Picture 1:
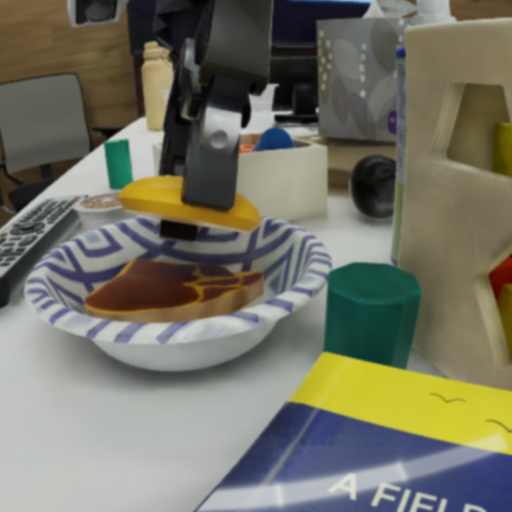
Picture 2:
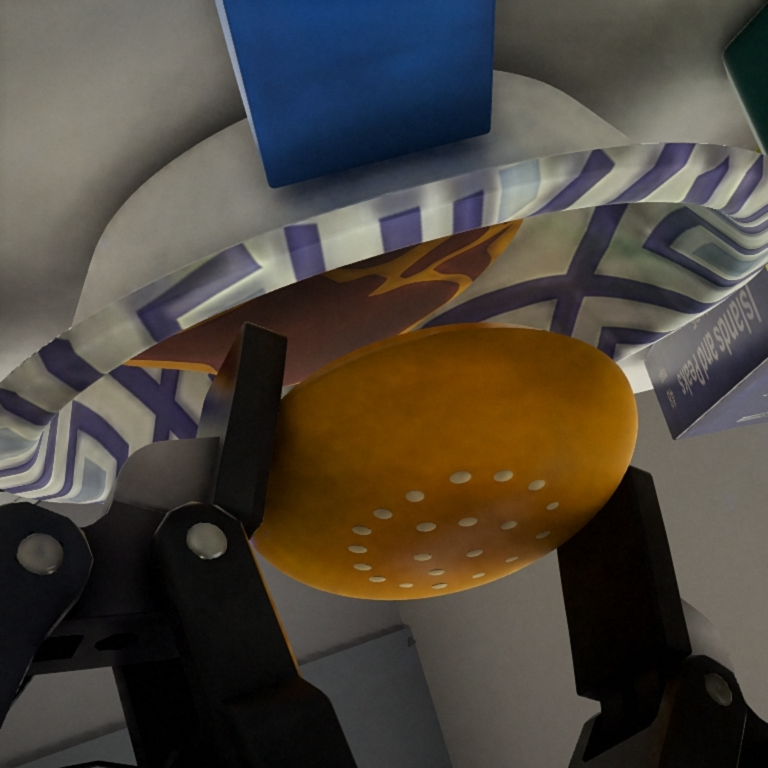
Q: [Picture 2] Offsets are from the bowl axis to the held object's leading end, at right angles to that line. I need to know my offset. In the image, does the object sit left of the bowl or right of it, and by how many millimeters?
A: Right of it, 1.9 mm
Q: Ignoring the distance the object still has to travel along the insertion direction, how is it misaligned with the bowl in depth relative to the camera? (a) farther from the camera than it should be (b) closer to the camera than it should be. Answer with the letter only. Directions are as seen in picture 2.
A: b
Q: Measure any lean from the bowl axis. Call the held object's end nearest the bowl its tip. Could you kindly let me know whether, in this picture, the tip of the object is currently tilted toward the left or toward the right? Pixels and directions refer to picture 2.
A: The tip is tilted toward the right.
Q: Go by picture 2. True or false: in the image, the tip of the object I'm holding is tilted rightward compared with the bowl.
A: True
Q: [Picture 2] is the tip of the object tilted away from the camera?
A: yes
